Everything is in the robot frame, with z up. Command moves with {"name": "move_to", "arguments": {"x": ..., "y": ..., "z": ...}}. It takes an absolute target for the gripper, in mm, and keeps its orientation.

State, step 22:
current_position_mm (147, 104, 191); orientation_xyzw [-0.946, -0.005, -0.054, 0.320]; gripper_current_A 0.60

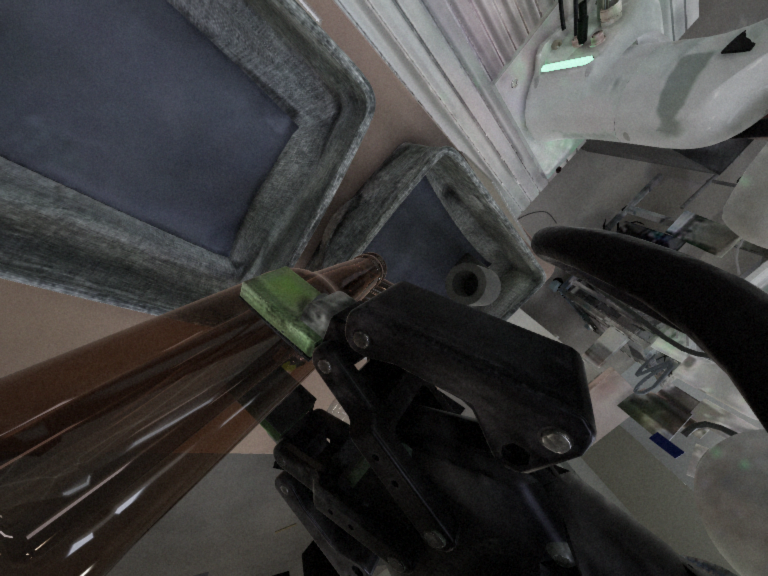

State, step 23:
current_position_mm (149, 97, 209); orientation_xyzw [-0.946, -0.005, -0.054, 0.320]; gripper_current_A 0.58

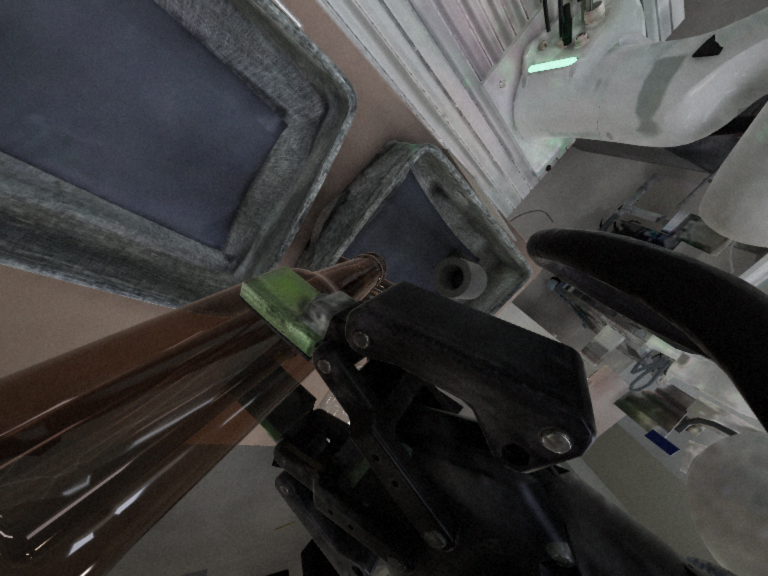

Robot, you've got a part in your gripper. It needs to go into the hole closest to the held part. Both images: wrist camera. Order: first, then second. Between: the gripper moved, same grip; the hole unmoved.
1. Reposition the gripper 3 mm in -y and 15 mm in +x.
{"name": "move_to", "arguments": {"x": 164, "y": 94, "z": 209}}
